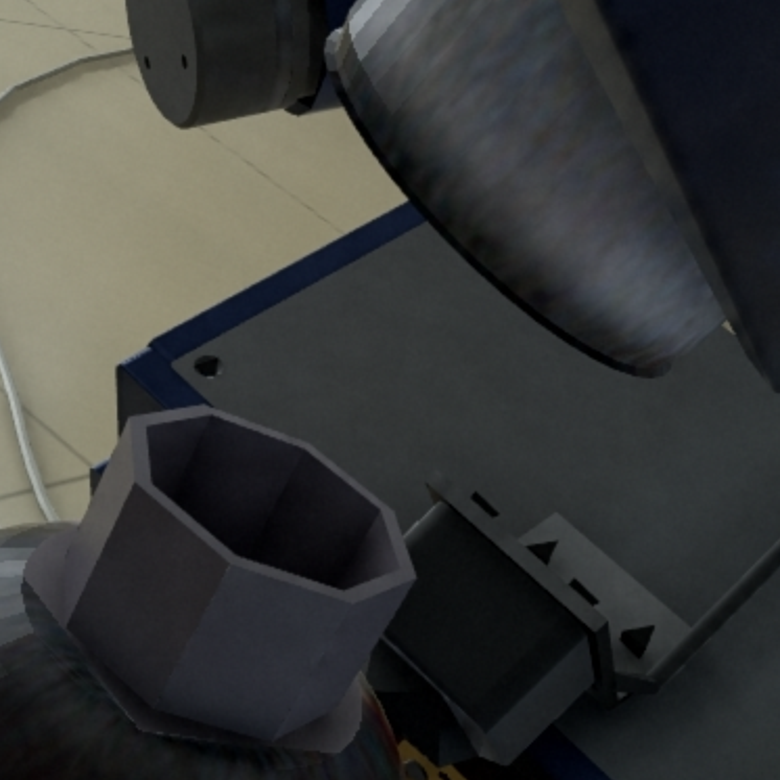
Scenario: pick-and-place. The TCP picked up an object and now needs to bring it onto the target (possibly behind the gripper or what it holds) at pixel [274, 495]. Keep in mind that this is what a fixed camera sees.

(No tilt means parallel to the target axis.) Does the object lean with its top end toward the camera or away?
toward
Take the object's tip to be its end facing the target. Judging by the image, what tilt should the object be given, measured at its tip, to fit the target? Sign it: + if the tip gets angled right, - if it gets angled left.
14°
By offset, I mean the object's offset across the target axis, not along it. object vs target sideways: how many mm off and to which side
4.4 mm, right
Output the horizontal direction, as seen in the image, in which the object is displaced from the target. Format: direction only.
right
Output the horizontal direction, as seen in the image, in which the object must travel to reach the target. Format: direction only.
left
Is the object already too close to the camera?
Yes
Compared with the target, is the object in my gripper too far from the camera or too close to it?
It's too close to the camera.
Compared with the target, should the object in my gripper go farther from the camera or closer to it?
It should go farther from the camera.
